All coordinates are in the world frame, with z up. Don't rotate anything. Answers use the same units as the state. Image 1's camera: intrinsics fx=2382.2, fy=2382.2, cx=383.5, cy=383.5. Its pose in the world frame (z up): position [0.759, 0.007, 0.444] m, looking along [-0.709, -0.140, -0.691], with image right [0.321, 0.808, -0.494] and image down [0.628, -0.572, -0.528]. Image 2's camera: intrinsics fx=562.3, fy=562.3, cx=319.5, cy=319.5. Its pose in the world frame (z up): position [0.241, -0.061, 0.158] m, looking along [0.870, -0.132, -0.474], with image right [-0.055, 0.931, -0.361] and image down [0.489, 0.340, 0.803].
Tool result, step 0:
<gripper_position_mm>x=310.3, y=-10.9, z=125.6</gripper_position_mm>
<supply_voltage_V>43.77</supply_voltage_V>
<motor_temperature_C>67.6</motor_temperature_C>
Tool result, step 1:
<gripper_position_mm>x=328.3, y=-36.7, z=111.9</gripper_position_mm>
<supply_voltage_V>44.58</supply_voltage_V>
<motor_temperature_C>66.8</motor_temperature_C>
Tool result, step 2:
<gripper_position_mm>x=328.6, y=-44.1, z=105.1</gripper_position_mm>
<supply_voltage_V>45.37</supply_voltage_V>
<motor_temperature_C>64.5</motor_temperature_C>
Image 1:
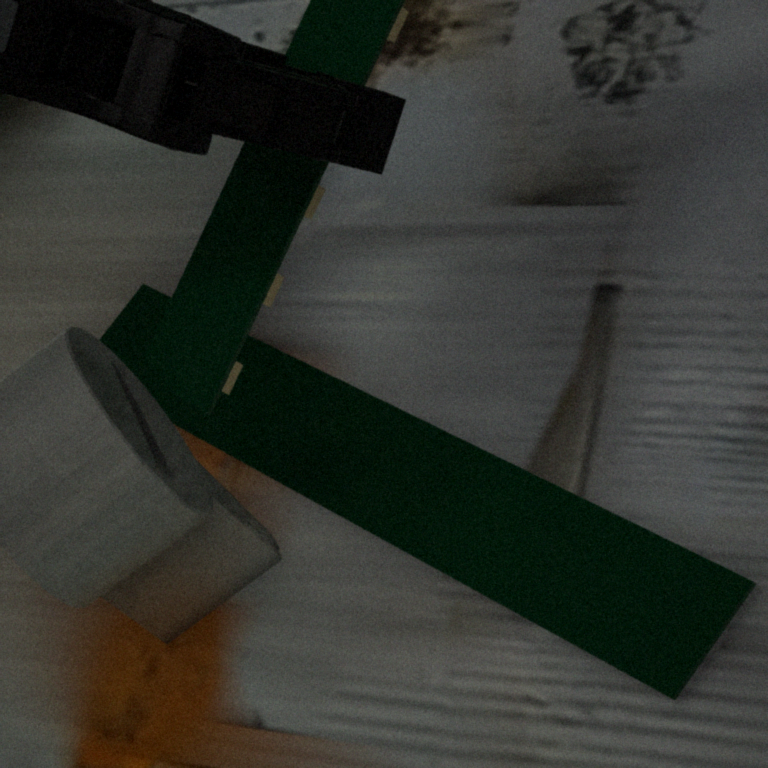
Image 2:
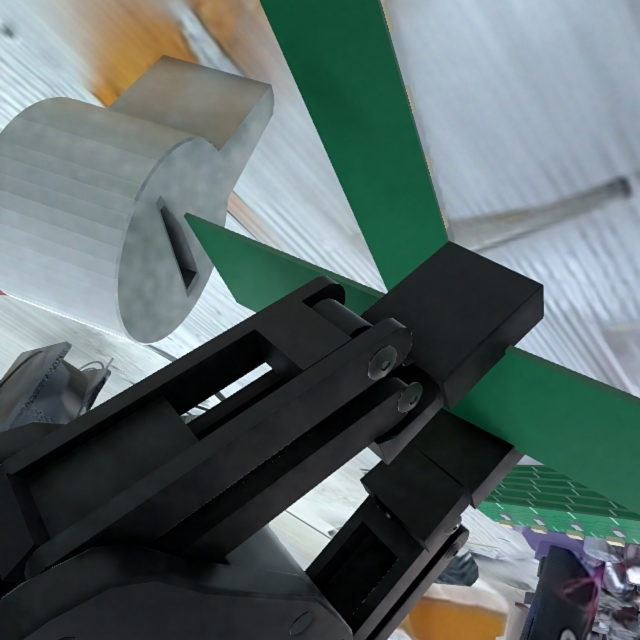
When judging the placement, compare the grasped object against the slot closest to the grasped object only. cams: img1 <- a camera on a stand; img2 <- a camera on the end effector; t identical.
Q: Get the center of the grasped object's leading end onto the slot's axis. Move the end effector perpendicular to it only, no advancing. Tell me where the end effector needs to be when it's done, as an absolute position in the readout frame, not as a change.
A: x=328.2, y=-44.1, z=105.1
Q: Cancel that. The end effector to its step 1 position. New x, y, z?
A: x=328.3, y=-36.7, z=111.9
